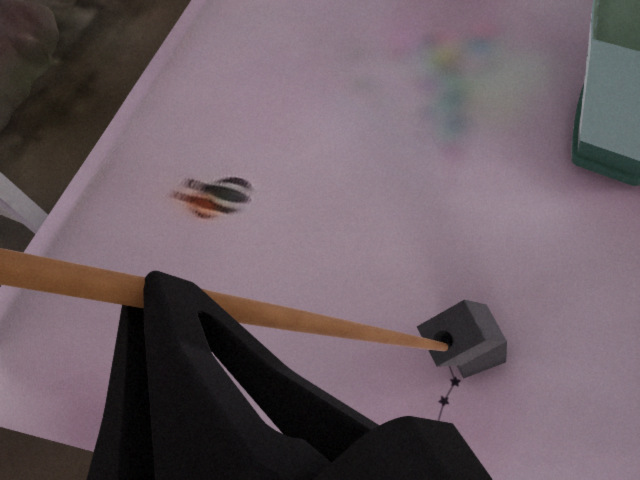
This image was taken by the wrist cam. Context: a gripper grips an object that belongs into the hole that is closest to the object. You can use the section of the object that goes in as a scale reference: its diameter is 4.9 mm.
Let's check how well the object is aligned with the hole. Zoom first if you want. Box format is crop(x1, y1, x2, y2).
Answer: crop(390, 300, 490, 400)
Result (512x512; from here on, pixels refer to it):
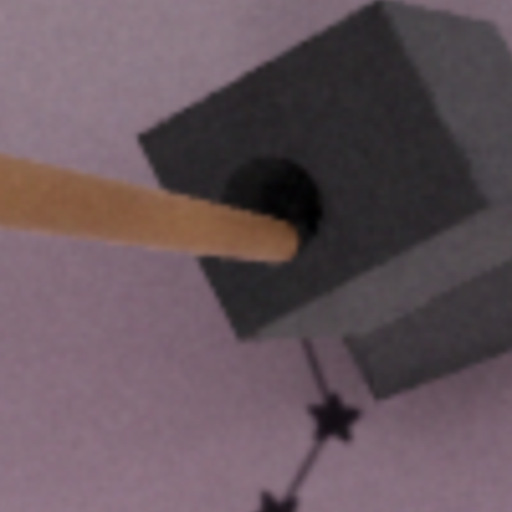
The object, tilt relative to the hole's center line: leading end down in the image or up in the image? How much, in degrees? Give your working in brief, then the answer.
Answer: Leading end at [282, 242]
50 mm back along its center line: [72, 203]
If it were straight, that would be at [83, 238]
The difference has a component of 34.4 px up in the image
At about 12.31 px/mm, that's 34.4 / 12.31 = 2.8 mm
Its rear end leans asin(2.8 / 50) = 3° that way, so its leading end points down in the image
So: 3° down
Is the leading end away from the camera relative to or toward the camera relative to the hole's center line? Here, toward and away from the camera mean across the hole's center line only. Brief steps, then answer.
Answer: Leading end at [282, 242], hole at [271, 208]
Gap along the axis ≈ 13.0 mm
Pushed straight in, it lands at [326, 242]
Its miss has a component of 55.0 px toward the camera
Scale that way ≈ 9.81 px/mm
Offset = 55.0 / 9.81 = 5.6 mm
So: toward
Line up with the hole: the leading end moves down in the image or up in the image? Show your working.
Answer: Leading end at [282, 242], hole at [271, 208]
Gap along the axis ≈ 13.0 mm
Pushed straight in, it lands at [326, 242]
Its miss has a component of 32.9 px down in the image
Scale that way ≈ 10.26 px/mm
Offset = 32.9 / 10.26 = 3.2 mm
So: up
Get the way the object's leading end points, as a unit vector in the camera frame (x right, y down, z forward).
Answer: [0.51, 0.20, 0.84]
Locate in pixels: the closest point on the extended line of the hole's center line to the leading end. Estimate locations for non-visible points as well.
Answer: [226, 206]
